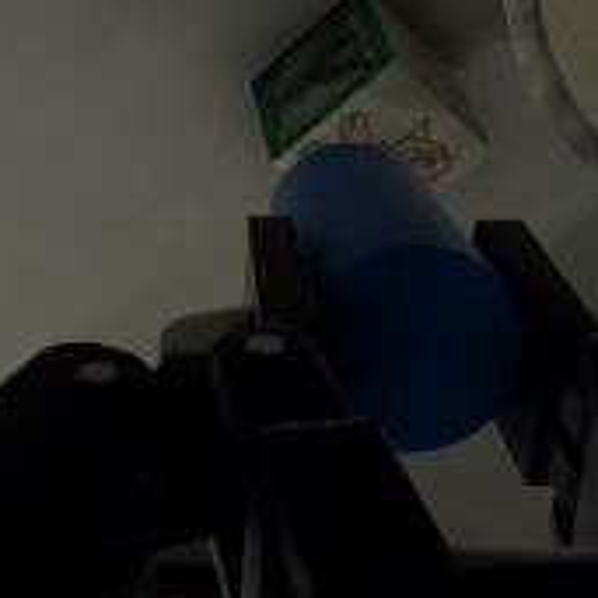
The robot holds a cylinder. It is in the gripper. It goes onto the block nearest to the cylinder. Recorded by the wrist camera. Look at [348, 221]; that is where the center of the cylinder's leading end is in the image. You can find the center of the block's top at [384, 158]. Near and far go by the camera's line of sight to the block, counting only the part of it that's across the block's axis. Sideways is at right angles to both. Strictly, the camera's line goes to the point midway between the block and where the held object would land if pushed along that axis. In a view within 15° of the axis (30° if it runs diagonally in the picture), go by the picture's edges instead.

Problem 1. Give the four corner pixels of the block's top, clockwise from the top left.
[270, 164], [397, 56], [497, 152], [373, 247]
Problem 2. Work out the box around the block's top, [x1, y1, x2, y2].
[270, 56, 497, 247]
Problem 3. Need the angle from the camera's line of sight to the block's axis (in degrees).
37°
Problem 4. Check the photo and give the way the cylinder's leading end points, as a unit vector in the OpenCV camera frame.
[0.02, -0.32, 0.95]
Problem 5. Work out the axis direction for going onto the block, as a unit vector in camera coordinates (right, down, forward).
[-0.07, -0.64, 0.76]
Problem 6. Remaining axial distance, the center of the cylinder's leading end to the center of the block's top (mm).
14.6 mm
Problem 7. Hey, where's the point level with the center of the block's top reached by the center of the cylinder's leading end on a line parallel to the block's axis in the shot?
[333, 174]
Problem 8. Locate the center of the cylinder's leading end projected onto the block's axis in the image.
[402, 204]
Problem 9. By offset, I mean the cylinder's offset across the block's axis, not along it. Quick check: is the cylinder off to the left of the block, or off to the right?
It's off to the left.
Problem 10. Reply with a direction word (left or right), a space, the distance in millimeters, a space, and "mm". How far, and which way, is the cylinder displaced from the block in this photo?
left 9.9 mm
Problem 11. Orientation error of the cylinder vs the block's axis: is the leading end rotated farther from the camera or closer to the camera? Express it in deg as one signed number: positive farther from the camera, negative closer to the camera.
21
